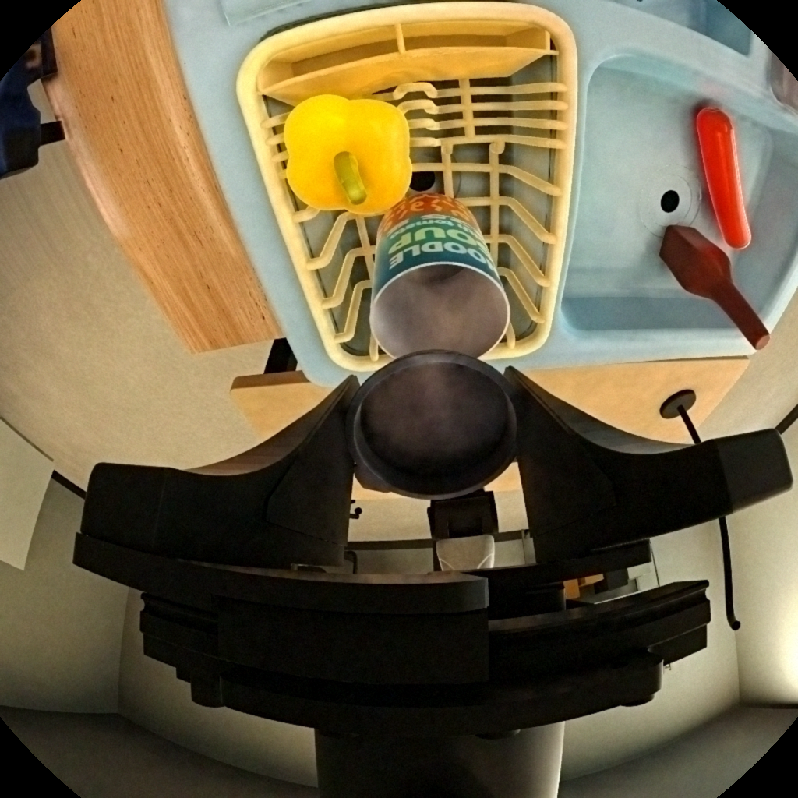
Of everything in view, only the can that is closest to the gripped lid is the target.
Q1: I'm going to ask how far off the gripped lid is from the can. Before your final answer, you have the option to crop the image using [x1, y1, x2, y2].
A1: [270, 160, 670, 560]
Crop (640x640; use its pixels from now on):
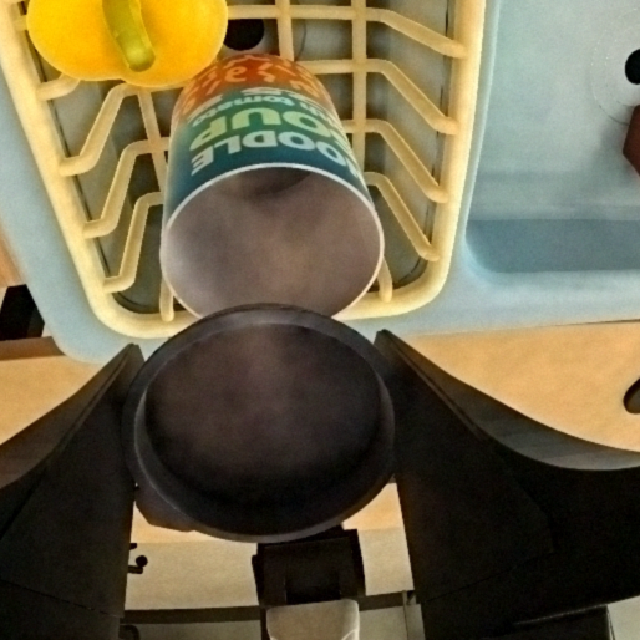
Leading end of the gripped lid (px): (263, 414)
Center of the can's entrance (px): (273, 259)
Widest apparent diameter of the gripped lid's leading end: 240 px
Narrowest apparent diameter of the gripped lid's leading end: 200 px
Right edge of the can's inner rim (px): (381, 249)
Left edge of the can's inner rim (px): (165, 272)
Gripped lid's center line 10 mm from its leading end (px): (265, 439)
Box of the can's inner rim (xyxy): [164, 166, 380, 332]
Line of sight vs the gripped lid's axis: 34 degrees
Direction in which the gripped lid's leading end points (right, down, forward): [0.04, -0.51, 0.86]
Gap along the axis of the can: 42 mm
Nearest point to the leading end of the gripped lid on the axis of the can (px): (289, 380)
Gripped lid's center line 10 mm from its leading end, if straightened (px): (266, 450)
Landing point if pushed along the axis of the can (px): (253, 295)
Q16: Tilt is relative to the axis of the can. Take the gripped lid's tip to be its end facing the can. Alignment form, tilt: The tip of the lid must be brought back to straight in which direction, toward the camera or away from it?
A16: The tip must be brought back 22° toward the camera.
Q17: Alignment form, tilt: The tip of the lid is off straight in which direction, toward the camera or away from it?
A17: The tip is off straight by 22° away from the camera.
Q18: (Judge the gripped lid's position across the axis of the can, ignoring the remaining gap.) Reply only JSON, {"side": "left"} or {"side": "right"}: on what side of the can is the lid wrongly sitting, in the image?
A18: {"side": "left"}
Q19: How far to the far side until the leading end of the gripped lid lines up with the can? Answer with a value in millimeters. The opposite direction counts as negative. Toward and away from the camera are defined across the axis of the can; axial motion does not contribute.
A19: -13
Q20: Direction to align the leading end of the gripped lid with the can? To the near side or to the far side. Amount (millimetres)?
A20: Near side, 13 mm
